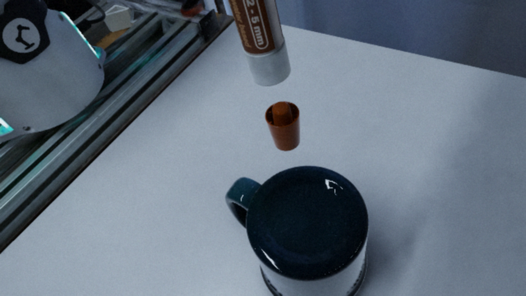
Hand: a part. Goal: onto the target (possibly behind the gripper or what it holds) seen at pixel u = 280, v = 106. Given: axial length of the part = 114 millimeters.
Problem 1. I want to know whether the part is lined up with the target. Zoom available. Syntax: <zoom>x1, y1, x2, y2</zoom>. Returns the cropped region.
<zoom>200, 0, 330, 130</zoom>
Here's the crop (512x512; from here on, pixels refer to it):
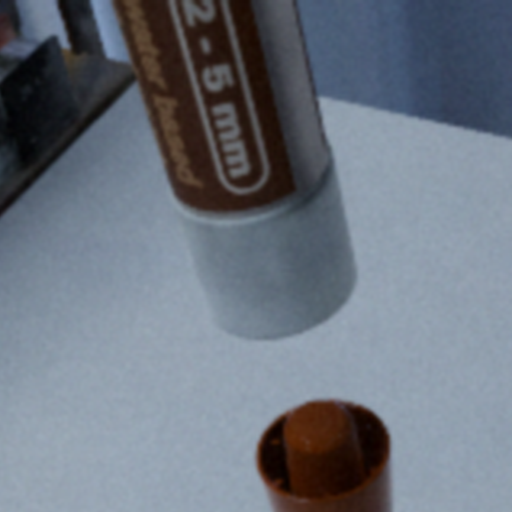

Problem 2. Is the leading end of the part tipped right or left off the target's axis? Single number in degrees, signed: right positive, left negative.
+3

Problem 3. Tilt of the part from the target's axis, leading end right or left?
Right

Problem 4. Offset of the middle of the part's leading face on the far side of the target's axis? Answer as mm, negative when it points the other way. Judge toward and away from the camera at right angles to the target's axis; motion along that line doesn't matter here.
-1

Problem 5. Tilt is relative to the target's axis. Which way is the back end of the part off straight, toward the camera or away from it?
Away from the camera, by 3°.
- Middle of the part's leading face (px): (281, 288)
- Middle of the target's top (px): (317, 419)
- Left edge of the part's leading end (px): (206, 307)
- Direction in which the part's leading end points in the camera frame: [0.23, 0.62, 0.75]
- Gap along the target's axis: 23 mm
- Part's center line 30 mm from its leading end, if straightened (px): (235, 52)
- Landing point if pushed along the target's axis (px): (308, 427)
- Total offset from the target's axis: 2 mm
